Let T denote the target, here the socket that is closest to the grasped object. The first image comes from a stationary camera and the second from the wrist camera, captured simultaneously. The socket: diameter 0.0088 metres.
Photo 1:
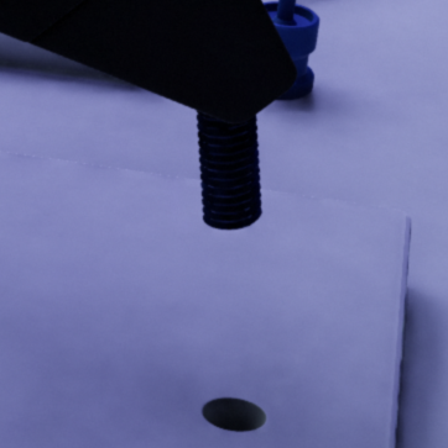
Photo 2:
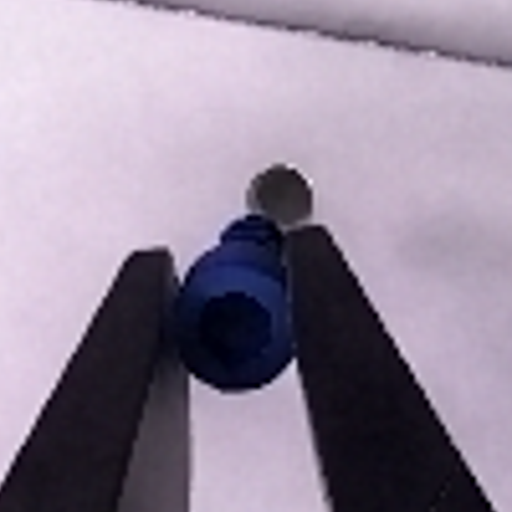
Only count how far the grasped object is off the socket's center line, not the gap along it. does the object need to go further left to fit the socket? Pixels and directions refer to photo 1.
no

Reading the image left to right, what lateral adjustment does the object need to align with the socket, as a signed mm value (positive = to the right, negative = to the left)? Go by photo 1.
+4.1 mm

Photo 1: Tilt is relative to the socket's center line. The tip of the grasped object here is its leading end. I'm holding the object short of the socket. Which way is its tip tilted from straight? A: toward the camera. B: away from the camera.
B

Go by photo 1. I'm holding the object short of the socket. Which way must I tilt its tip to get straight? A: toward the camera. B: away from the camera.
A

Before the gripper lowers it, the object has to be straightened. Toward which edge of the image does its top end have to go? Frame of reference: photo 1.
Right

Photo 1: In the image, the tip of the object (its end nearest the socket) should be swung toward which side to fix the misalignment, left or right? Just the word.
left

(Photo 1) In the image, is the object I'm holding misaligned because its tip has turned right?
Yes
